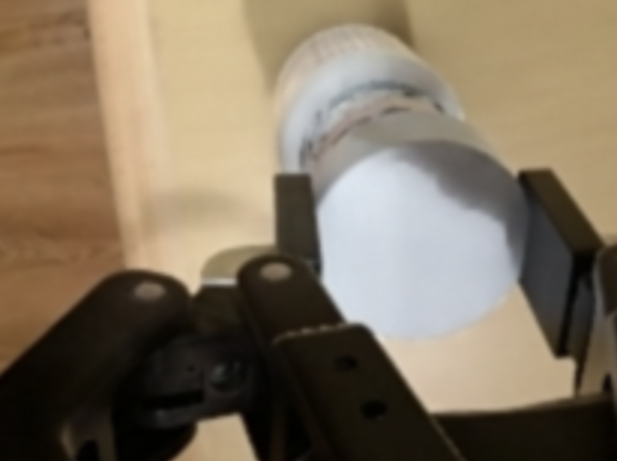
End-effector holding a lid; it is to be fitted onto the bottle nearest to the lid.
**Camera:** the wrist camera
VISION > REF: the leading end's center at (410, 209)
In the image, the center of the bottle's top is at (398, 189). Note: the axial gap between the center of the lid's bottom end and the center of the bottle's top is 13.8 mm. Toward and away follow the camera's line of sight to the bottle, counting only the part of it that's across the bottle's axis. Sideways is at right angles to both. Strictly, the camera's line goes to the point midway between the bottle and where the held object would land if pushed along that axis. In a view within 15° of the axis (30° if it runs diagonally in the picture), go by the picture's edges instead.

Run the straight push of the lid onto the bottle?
No. Swing the lid's tail end 4° right and 4° towards the camera, pivoting on its leading end. Then guide it straight on.
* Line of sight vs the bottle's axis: 21°
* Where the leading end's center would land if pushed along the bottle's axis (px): (399, 189)
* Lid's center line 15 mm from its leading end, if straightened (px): (423, 235)
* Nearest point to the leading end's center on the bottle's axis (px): (409, 209)
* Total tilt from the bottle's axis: 6°
